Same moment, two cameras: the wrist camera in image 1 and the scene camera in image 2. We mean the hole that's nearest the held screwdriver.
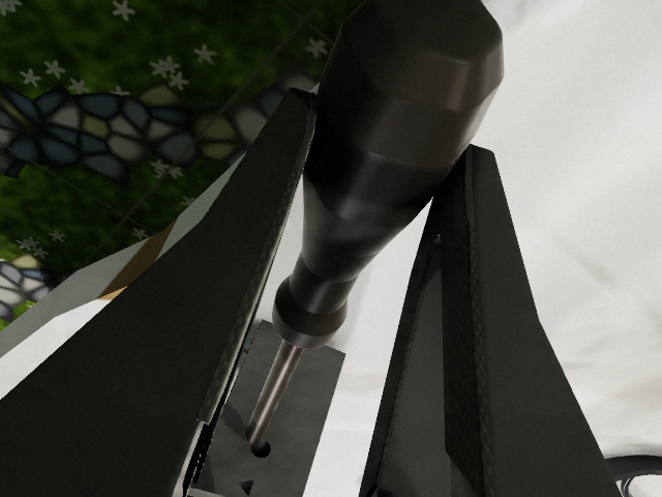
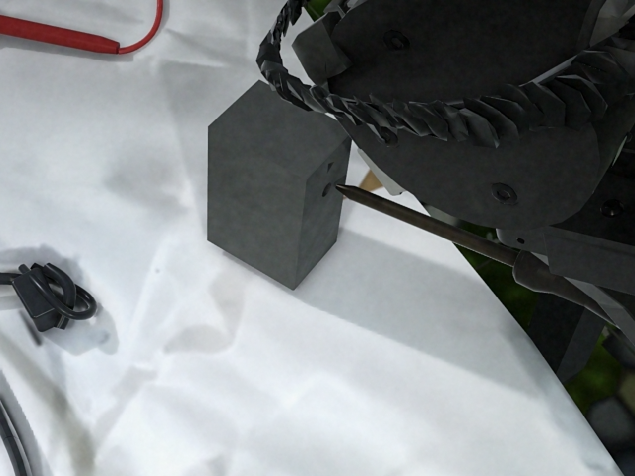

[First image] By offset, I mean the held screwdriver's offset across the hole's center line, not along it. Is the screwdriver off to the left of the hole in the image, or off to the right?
It's off to the left.

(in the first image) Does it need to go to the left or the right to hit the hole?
right

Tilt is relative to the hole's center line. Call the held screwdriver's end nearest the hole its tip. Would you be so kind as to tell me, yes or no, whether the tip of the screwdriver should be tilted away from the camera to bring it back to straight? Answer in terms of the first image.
No
